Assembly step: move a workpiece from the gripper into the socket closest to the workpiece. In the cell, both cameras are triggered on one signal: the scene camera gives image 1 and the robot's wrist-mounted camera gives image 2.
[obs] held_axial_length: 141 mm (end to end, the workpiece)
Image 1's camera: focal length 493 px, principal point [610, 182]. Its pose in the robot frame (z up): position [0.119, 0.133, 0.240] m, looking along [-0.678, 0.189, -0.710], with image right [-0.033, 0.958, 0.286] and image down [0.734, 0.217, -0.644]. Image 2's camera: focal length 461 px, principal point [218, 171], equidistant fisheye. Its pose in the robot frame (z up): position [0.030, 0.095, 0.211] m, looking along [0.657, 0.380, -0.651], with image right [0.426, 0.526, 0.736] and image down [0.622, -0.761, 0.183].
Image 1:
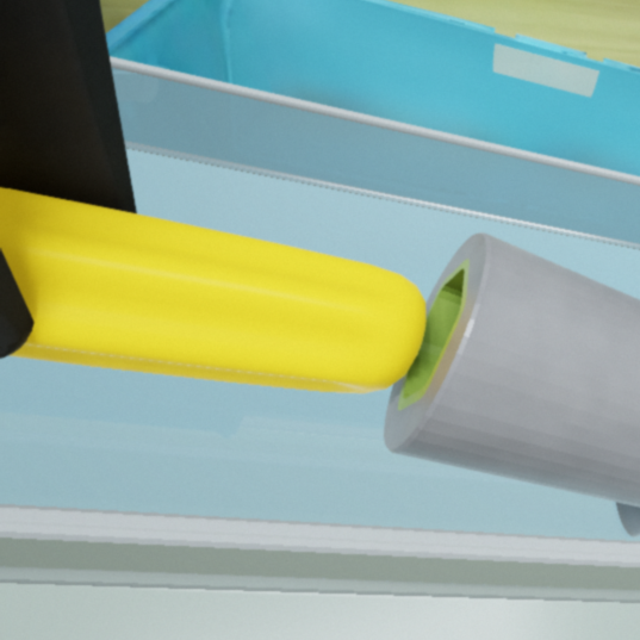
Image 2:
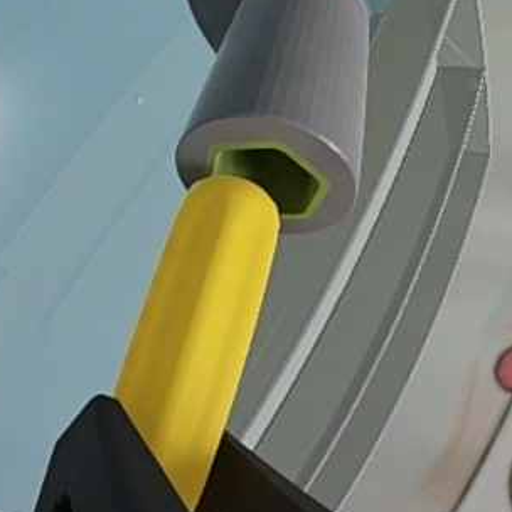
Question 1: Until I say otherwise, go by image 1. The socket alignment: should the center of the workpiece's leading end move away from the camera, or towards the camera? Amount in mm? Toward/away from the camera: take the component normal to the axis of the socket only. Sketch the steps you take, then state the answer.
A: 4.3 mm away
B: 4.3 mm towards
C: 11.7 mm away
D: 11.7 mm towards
Image 1: leading end at [419, 338], socket at [434, 331]
Image 2: leading end at [238, 188], socket at [263, 184]
Let g be the gap along the axis, d the offset away from image 1's camera, and s the offset downward in image 1
s ≈ 1.6 mm
In image 1 it looks 1.7 mm out along the axis: 0.98 g + 0.22 d = 1.7
In image 2 it looks -4.1 mm across the axis (right is positive): -0.99 d + 0.1 s = -4.1
Solving: g = 0.8 mm, d = 4.3 mm
So: B
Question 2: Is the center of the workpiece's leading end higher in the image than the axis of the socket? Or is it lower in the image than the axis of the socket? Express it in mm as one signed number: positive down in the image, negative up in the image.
1.6
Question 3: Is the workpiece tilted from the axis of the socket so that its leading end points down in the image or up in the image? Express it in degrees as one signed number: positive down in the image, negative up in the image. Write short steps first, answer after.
Leading end at [419, 338]
30 mm back along its center line: [181, 299]
If it were straight, that would be at [197, 267]
The difference has a component of 36.8 px down in the image
At about 8.79 px/mm, that's 36.8 / 8.79 = 4.2 mm
Its tail end leans asin(4.2 / 30) = 8° that way, so its leading end points up in the image
So: -8
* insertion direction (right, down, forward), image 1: [0.81, 0.43, 0.40]
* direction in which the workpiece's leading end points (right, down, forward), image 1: [0.85, 0.30, 0.43]
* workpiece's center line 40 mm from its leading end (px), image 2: [165, 417]
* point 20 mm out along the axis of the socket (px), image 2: [234, 289]
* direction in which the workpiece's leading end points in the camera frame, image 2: [0.28, -0.84, 0.47]
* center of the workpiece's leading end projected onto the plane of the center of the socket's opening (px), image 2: [239, 184]
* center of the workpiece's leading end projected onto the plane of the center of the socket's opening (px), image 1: [424, 339]
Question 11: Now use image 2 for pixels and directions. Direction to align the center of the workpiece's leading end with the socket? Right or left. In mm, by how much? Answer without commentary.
right, 4.0 mm
